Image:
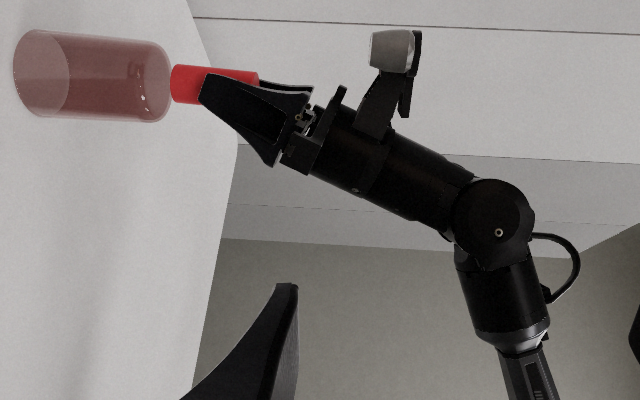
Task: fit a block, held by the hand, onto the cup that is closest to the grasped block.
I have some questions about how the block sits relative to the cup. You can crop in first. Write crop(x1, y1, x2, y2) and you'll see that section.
crop(90, 10, 250, 170)
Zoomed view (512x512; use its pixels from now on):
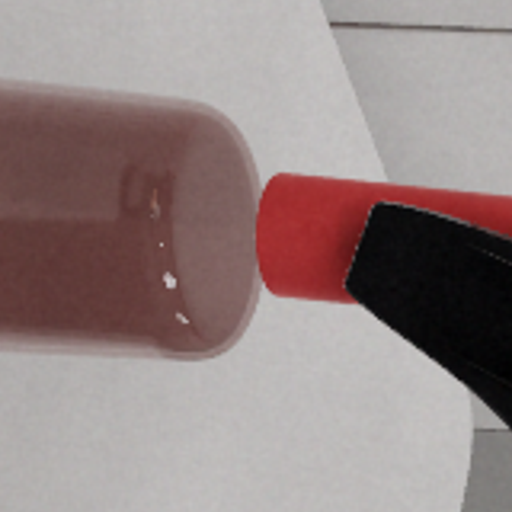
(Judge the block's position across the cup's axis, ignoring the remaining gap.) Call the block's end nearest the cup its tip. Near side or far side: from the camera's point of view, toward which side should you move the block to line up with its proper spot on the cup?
Far side
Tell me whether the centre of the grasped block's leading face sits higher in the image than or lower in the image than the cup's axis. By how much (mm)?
Higher, 1.1 mm
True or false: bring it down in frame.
True
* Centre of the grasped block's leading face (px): (278, 235)
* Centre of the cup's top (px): (224, 235)
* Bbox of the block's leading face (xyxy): [254, 171, 300, 296]
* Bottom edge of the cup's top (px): (224, 353)
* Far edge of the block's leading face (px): (300, 237)
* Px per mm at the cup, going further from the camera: 1.8
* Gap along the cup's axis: 17.6 mm
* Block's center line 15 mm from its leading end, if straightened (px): (342, 240)
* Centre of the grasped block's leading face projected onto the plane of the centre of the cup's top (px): (203, 229)
